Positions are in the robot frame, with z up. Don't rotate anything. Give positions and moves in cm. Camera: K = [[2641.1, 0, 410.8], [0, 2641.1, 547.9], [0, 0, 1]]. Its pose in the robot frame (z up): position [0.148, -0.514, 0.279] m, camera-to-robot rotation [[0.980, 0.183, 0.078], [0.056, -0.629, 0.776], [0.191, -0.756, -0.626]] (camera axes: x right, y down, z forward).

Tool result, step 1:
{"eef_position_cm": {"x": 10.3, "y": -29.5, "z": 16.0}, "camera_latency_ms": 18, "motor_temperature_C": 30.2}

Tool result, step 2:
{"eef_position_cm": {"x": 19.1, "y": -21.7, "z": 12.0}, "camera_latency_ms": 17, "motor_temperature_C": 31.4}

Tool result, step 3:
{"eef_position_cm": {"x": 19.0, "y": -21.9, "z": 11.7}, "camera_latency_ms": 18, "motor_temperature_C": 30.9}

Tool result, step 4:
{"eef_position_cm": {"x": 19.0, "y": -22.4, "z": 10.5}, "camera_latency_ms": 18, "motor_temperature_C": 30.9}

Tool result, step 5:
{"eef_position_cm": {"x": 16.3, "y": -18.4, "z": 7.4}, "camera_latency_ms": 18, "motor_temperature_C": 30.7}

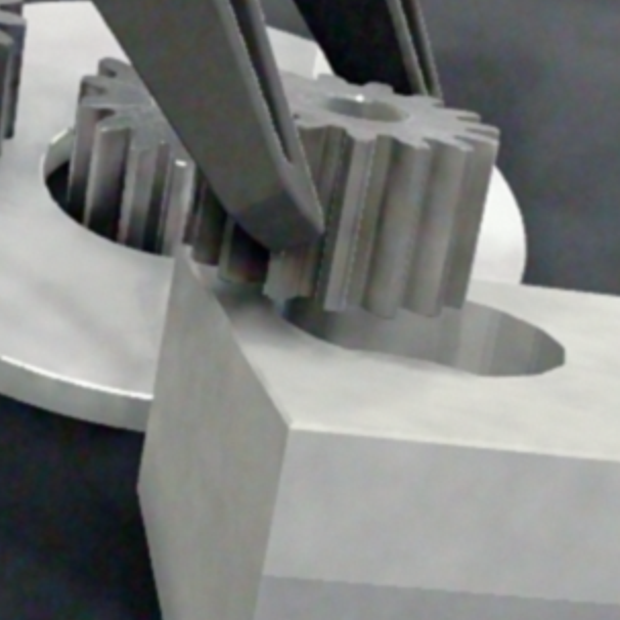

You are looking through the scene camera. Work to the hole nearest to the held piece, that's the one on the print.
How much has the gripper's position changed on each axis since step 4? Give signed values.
{"x": -2.7, "y": 4.0, "z": -3.1}
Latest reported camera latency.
18 ms
